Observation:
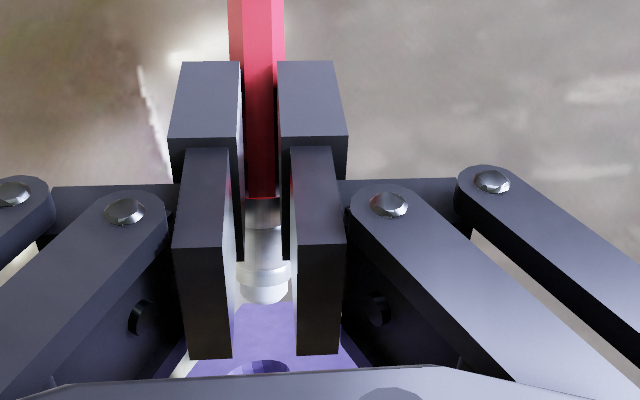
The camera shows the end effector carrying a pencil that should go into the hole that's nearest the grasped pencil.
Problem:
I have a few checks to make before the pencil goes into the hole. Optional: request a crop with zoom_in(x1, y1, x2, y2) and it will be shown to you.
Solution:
zoom_in(100, 10, 490, 400)
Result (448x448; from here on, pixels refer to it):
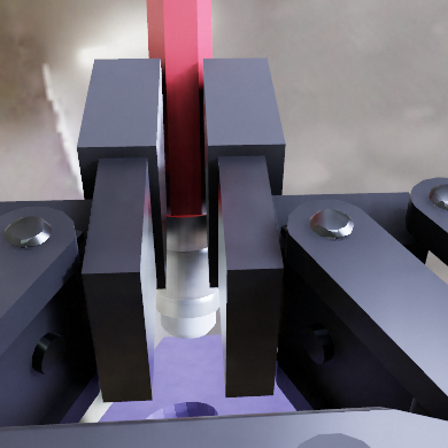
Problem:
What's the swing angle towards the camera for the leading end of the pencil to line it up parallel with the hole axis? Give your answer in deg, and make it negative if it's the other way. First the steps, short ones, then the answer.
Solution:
If it were straight, the pencil would be seen about 67° from end-on
It's seen about 65° from end-on
Its tail end leans 67 - 65 = 2° closer to the camera, so its leading end points farther from the camera
Answer: 2
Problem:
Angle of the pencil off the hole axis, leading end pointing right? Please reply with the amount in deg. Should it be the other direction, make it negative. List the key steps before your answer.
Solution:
Leading end at [188, 329]
30 mm back along its center line: [181, 83]
If it were straight, that would be at [139, 86]
The difference has a component of 41.7 px right
At about 8.96 px/mm, that's 41.7 / 8.96 = 4.7 mm
Its tail end leans asin(4.7 / 30) = 9° that way, so its leading end points left
Answer: -9
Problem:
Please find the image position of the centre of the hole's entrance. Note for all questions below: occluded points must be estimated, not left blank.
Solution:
[178, 423]
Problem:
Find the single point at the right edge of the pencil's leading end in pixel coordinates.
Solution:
[215, 327]
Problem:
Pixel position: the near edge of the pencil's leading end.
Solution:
[191, 341]
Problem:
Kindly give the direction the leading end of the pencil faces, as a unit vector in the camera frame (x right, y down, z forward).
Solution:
[0.00, 0.96, 0.28]
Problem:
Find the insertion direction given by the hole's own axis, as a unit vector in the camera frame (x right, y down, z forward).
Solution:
[0.16, 0.95, 0.27]
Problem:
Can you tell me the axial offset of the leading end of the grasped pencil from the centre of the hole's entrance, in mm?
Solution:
12.4
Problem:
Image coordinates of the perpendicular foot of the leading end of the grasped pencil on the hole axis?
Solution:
[159, 335]
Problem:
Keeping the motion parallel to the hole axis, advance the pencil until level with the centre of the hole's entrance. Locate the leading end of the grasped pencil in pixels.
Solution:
[206, 417]
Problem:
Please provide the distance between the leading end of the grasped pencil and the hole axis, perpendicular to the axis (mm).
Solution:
3.6
